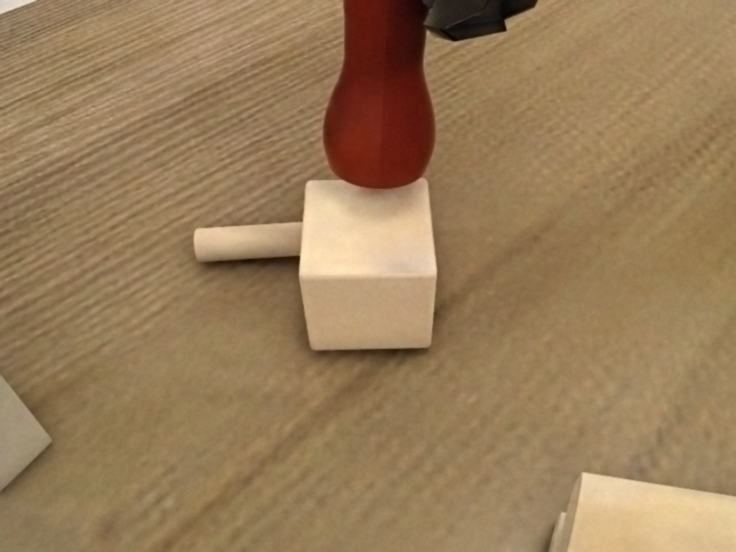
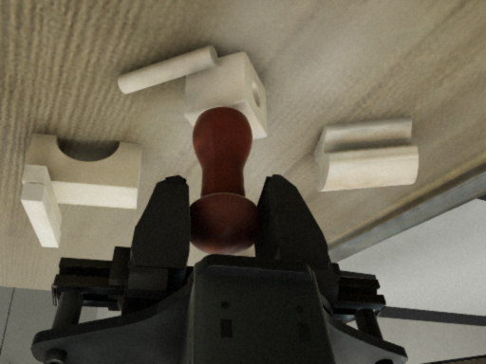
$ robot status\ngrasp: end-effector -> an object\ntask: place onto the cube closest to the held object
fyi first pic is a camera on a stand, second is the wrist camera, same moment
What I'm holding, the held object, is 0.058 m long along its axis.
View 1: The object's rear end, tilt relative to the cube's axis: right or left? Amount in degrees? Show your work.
Leading end at [377, 162]
30 mm back along its center line: [385, 29]
If it were straight, that would be at [375, 38]
The difference has a component of 10.4 px right
At about 5.19 px/mm, that's 10.4 / 5.19 = 2.0 mm
Its rear end leans asin(2.0 / 30) = 4° that way, so its leading end points left
Final answer: right, 4°
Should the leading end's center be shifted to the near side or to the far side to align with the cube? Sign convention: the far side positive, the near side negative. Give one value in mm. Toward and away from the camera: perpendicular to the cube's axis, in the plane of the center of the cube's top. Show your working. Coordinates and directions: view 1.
View 1: leading end at [377, 162], cube at [367, 220]
View 2: leading end at [222, 125], cube at [227, 127]
Let g be the gap along the axis, d the offset away from view 1's camera, and s the offset to the right in view 1
s ≈ 2.7 mm
In view 1 it looks 12.9 mm out along the axis: 0.72 g + 0.69 d - 0.01 s = 12.9
In view 2 it looks -1.2 mm out along the axis: 0.83 g - 0.52 d - 0.21 s = -1.2
Solving: g = 6.6 mm, d = 11.8 mm
Final answer: -11.8
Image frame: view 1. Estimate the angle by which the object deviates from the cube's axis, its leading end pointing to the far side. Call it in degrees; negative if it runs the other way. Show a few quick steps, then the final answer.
Leading end at [377, 162]
30 mm back along its center line: [385, 29]
If it were straight, that would be at [375, 38]
The difference has a component of 9.8 px to the far side
At about 2.65 px/mm, that's 9.8 / 2.65 = 3.7 mm
Its rear end leans asin(3.7 / 30) = 7° that way, so its leading end points to the near side
Final answer: -7
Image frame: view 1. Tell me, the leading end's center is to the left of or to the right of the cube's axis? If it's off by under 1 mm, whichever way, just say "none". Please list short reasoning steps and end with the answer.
Leading end at [377, 162], cube at [367, 220]
Gap along the axis ≈ 6.6 mm
Pushed straight on, it lands at [377, 185]
Its miss has a component of 11.7 px right
Scale that way ≈ 4.42 px/mm
Offset = 11.7 / 4.42 = 2.6 mm
Final answer: right
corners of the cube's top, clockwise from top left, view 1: [305, 178], [427, 174], [437, 269], [297, 273]
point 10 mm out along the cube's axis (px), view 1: [365, 186]
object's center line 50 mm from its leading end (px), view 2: [223, 229]
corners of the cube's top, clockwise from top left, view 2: [183, 116], [245, 101], [268, 138], [211, 150]
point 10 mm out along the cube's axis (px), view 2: [227, 147]
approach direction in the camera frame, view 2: [-0.01, -0.89, 0.46]
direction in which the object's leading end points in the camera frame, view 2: [-0.03, -0.82, 0.58]
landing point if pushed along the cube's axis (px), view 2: [222, 112]
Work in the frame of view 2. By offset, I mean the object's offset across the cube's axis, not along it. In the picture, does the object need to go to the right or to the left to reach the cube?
It needs to go to the right.
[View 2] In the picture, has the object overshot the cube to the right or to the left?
It has overshot to the left.
